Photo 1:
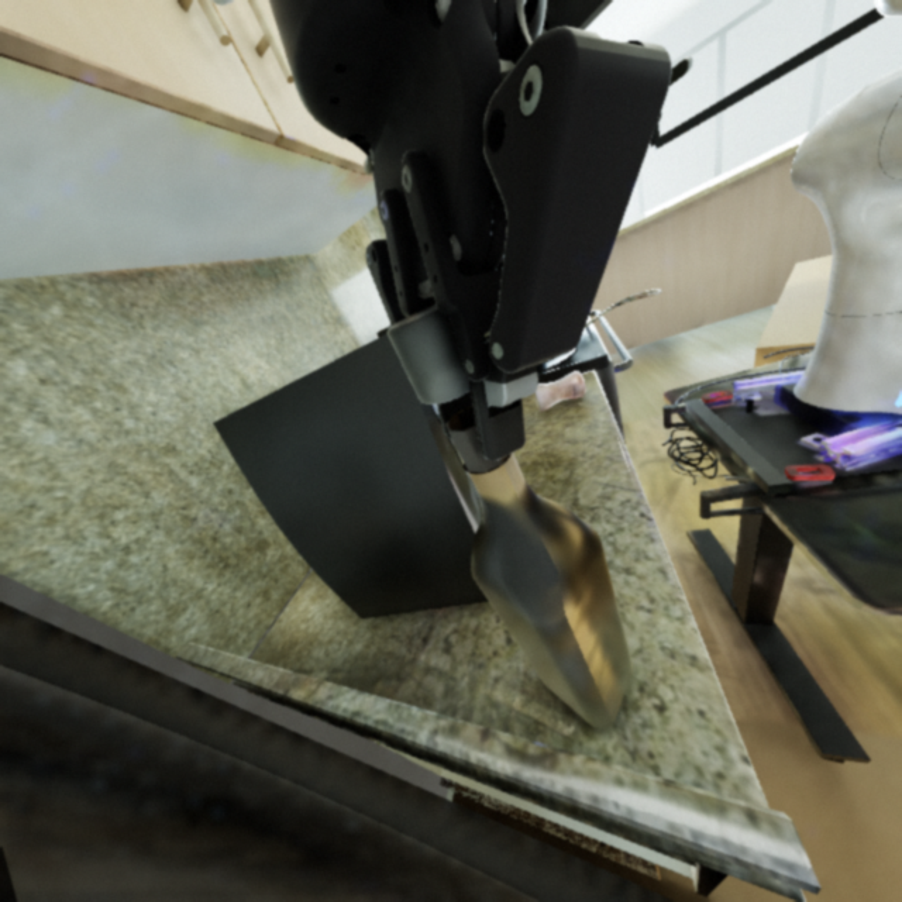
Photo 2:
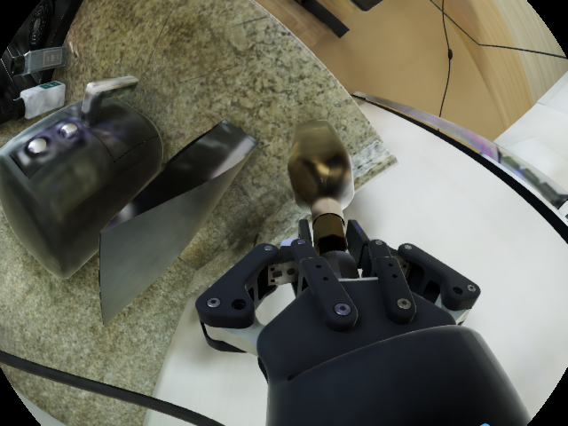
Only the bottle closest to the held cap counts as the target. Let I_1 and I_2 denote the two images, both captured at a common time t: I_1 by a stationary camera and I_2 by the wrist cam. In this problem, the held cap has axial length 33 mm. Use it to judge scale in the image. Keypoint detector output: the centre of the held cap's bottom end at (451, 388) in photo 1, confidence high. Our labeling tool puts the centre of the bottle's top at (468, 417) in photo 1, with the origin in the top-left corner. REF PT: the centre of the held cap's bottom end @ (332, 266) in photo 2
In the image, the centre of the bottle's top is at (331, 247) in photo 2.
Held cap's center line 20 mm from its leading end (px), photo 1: (433, 345)
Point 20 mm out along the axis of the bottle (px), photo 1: (451, 380)
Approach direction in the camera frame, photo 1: [0.42, 0.78, 0.47]
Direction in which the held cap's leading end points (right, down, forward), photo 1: [0.37, 0.78, 0.51]
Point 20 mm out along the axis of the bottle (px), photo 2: (333, 267)
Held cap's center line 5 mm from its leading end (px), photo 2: (333, 271)
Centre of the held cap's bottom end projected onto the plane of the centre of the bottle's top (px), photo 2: (331, 249)
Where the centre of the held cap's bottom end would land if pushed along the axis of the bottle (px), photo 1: (465, 419)

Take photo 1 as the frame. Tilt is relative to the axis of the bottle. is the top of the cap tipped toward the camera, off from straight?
yes

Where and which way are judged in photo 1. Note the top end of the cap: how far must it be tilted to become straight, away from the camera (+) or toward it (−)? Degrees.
3°

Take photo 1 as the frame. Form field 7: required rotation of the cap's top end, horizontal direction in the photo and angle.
Left, 3°

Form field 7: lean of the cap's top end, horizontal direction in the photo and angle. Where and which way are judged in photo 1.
Right, 3°

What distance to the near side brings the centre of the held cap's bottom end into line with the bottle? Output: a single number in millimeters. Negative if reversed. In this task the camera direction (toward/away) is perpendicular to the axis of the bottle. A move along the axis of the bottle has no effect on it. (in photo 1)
-0.7

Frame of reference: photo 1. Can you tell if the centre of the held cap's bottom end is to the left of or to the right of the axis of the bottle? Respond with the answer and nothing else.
Left

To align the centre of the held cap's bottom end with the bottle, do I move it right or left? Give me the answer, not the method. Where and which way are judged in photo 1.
Right
